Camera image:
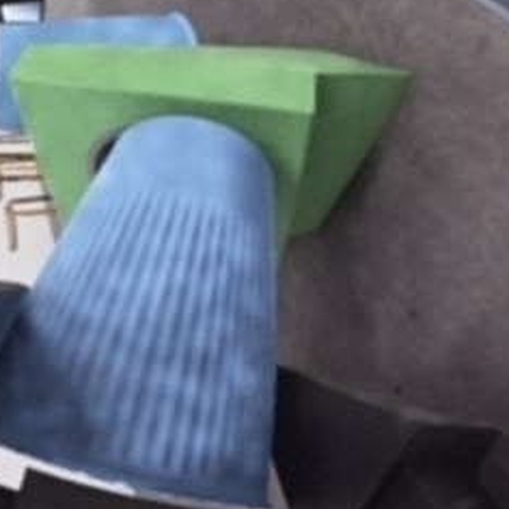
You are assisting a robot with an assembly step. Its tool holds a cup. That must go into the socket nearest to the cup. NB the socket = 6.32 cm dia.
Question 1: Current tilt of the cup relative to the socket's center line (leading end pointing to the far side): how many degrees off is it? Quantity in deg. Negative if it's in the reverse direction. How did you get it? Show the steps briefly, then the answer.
If it were straight, the cup would be seen about 53° from end-on
It's seen about 53° from end-on
Its tail end leans 53 - 53 = 0°
Answer: 0
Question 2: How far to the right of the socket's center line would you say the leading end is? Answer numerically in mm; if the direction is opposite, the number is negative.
6.9
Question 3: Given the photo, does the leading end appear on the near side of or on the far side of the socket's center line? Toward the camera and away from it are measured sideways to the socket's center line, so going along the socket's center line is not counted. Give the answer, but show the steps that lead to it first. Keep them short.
Leading end at [192, 170], socket at [169, 185]
Gap along the axis ≈ 6.7 mm
Pushed straight in, it lands at [196, 156]
Its miss has a component of 35.2 px to the near side
Scale that way ≈ 1.57 px/mm
Offset = 35.2 / 1.57 = 22.4 mm
Answer: Near side
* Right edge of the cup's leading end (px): [269, 191]
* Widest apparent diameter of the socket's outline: 158 px
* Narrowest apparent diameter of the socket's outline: 91 px
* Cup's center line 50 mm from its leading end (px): [159, 297]
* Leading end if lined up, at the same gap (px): [165, 199]
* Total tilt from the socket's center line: 0 deg
